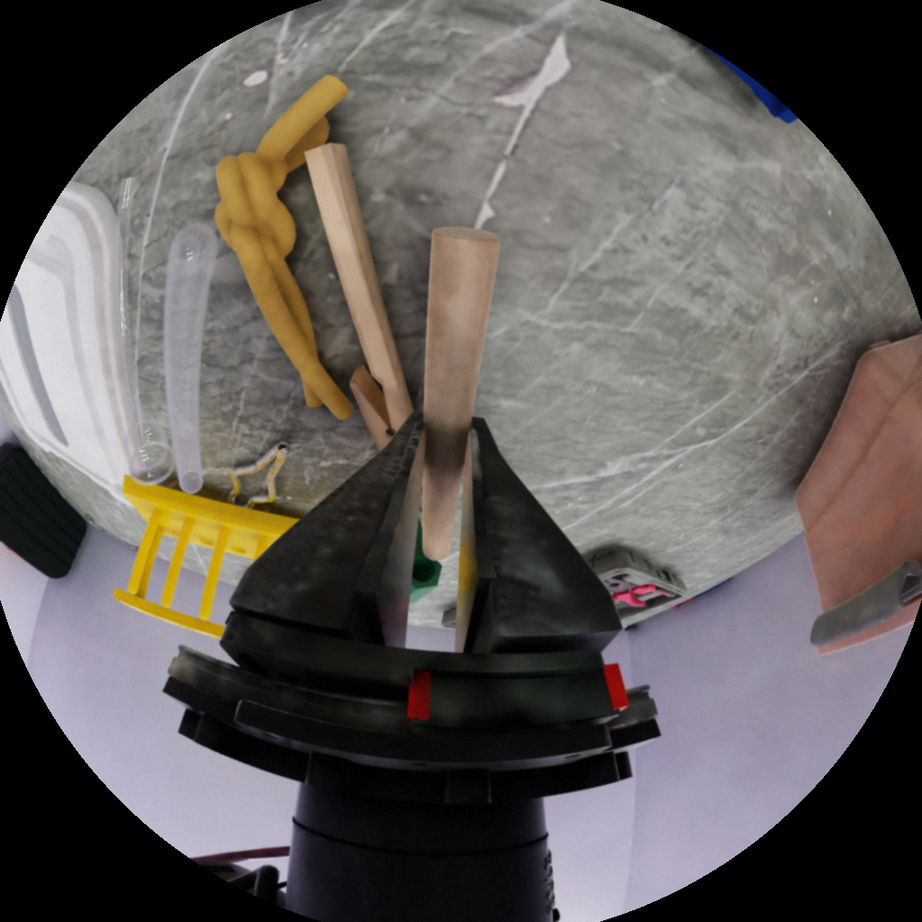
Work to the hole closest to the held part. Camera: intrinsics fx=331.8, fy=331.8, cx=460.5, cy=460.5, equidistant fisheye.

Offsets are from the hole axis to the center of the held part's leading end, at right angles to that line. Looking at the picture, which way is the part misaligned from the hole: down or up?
Up

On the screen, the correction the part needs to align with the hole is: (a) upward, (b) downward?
(b) downward

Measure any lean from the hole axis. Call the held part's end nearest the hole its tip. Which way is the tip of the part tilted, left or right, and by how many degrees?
Right, 18 degrees

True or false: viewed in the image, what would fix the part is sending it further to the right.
False

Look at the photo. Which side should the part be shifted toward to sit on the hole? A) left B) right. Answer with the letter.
A

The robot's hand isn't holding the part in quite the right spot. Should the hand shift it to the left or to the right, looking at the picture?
It should shift it to the left.
